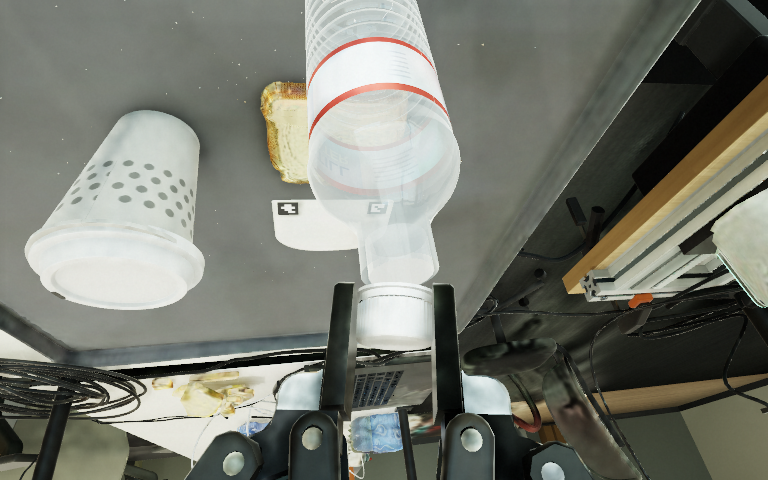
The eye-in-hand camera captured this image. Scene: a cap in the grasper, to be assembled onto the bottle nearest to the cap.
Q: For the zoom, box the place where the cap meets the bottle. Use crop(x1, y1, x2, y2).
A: crop(330, 220, 490, 380)
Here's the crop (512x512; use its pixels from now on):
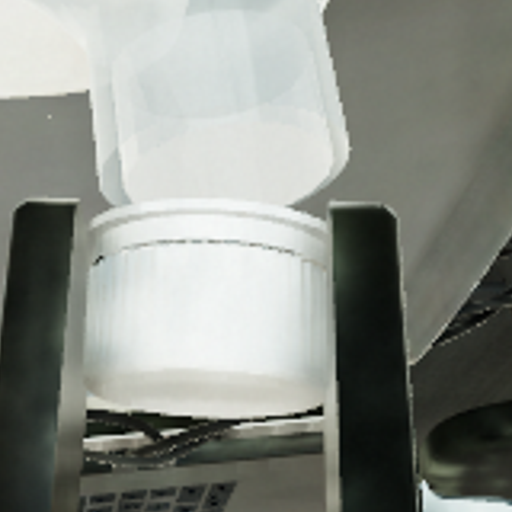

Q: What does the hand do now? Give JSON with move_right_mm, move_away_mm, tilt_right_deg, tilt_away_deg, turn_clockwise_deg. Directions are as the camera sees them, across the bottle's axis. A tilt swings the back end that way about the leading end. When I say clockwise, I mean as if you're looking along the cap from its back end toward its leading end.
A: {"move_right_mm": 2.8, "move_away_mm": -3.1, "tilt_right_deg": 10, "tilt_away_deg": -6, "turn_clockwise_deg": 0}

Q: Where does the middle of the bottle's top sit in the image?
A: (229, 176)

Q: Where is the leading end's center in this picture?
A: (212, 237)

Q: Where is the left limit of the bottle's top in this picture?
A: (125, 192)

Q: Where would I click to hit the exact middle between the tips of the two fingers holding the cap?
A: (209, 242)

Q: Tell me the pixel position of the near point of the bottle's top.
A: (222, 124)

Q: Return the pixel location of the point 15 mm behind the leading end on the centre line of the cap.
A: (207, 381)

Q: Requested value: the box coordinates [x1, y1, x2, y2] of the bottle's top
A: [125, 122, 334, 224]

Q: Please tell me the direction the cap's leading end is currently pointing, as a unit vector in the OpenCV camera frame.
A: [0.05, -0.90, 0.43]

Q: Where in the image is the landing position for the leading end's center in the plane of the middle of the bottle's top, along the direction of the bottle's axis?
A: (205, 193)

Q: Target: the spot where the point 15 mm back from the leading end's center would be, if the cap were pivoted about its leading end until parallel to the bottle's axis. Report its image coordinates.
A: (233, 374)
